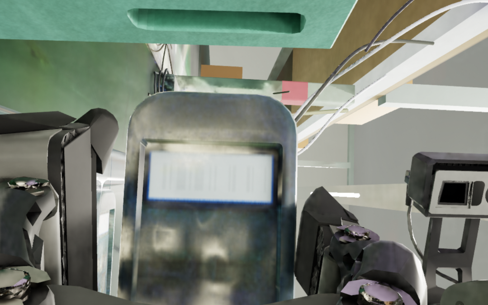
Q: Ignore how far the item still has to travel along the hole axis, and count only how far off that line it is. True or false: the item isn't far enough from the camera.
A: False
